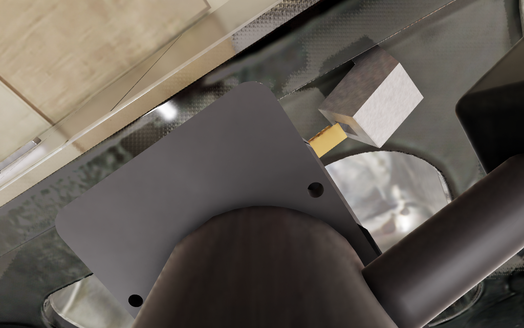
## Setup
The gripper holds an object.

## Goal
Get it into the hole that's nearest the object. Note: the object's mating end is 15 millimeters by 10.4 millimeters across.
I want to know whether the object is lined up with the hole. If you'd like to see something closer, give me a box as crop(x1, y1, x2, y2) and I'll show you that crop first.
crop(280, 100, 380, 200)
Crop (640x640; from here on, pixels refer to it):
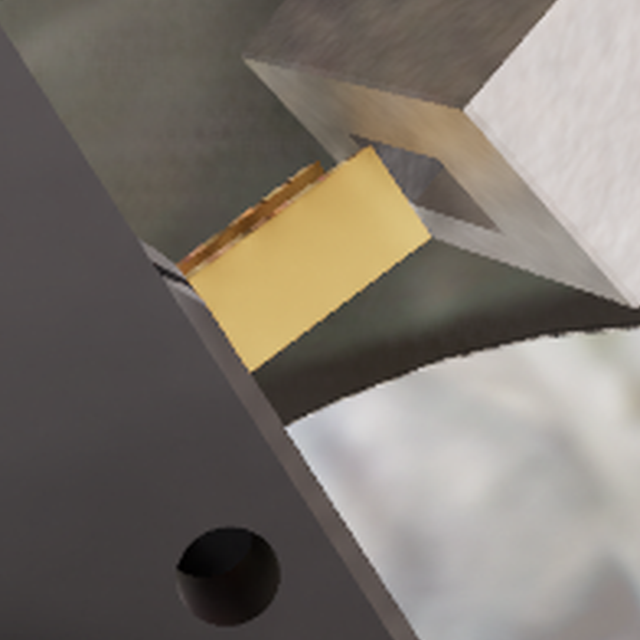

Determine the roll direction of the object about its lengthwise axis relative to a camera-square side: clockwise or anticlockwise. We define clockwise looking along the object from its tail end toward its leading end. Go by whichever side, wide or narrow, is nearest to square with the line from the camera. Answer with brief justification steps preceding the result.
Across its leading end, its midline runs from (338, 155) to (397, 243)
Square to the camera, that would run from (335, 157) to (400, 241)
So it's rolled about 10° clockwise
Answer: clockwise

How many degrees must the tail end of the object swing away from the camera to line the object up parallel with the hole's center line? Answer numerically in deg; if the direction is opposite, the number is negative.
10

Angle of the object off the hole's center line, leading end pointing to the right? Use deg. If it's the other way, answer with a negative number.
12

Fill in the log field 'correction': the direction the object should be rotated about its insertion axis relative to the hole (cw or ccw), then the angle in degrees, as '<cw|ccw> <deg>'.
cw 18

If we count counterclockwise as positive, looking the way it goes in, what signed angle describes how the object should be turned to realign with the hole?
-18°
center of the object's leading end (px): (368, 199)
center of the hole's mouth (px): (424, 182)
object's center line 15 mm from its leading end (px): (249, 288)
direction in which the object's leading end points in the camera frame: [0.80, -0.59, 0.13]
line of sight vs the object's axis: 68 degrees
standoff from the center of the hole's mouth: 4.7 mm
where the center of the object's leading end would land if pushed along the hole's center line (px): (399, 162)
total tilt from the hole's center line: 15 degrees
